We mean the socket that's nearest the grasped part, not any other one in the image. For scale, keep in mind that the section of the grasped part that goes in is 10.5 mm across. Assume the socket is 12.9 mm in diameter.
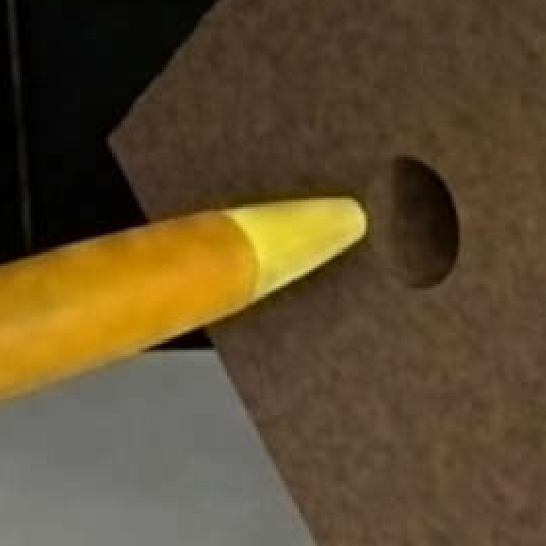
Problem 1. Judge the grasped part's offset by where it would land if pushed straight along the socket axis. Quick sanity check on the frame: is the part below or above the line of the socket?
Above

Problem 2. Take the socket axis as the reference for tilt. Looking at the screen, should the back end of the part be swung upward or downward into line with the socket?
upward

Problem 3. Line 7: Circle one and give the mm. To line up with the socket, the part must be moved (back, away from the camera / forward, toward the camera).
Forward, toward the camera, 5 mm

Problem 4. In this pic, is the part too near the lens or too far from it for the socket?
Too far

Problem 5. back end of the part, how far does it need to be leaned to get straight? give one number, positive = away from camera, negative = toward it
-2°
